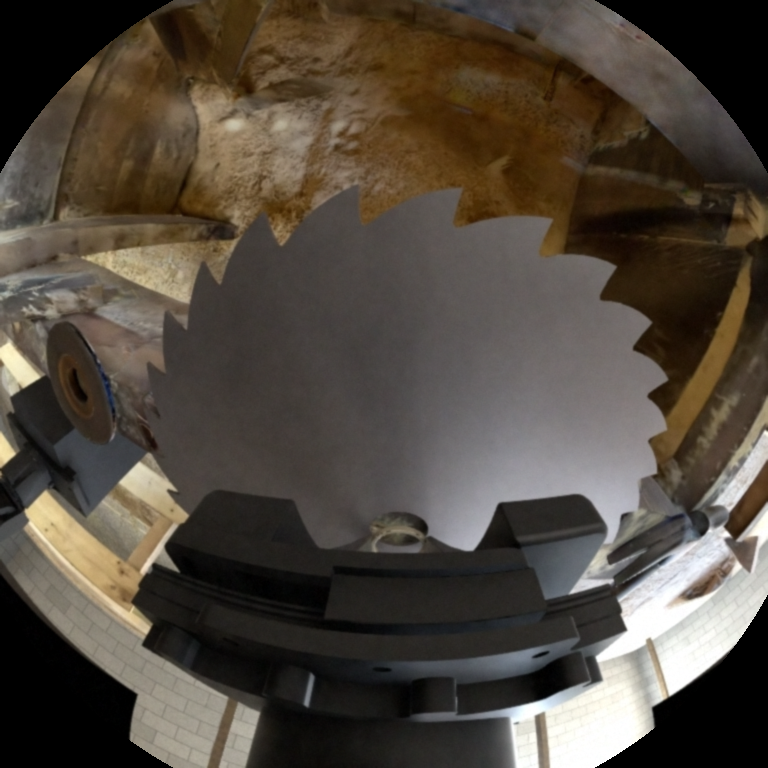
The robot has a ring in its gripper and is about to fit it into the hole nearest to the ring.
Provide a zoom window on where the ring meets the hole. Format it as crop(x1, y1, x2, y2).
crop(350, 480, 460, 590)
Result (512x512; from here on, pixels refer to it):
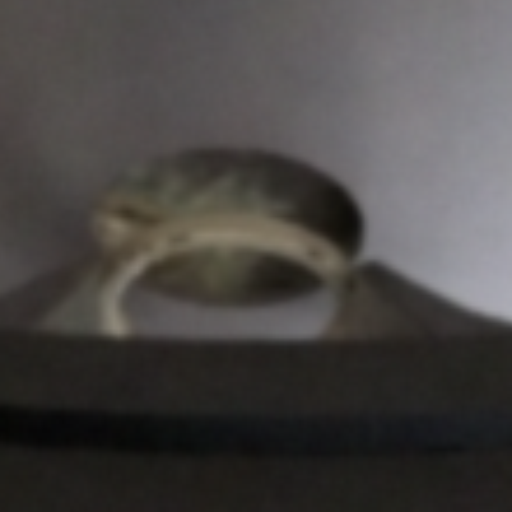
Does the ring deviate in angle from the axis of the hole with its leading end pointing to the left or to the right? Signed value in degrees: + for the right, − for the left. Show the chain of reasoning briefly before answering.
Leading end at (227, 297)
10 mm back along its center line: (225, 364)
If it were straight, that would be at (223, 368)
The difference has a component of 2.0 px to the right
At about 9.09 px/mm, that's 2.0 / 9.09 = 0.2 mm
Its back end leans asin(0.2 / 10) = 1° that way, so its leading end points to the left
Final answer: -1
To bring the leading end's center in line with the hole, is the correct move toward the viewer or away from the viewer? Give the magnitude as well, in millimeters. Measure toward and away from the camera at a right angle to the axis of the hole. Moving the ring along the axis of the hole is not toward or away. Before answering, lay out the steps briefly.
Leading end at (227, 297), hole at (228, 234)
Gap along the axis ≈ 2.5 mm
Pushed straight in, it lands at (228, 280)
Its miss has a component of 46.8 px away from the viewer
Scale that way ≈ 5.01 px/mm
Offset = 46.8 / 5.01 = 9.3 mm
Final answer: 9.3 mm toward
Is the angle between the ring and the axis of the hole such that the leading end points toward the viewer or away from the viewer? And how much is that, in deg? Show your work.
If it were straight, the ring would be seen about 55° from end-on
It's seen about 51° from end-on
Its back end leans 55 - 51 = 4° toward the viewer, so its leading end points away from the viewer
Final answer: 4 degrees away
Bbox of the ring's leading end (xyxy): [96, 212, 359, 372]
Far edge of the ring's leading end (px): (223, 372)
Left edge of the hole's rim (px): (91, 225)
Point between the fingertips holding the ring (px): (222, 289)
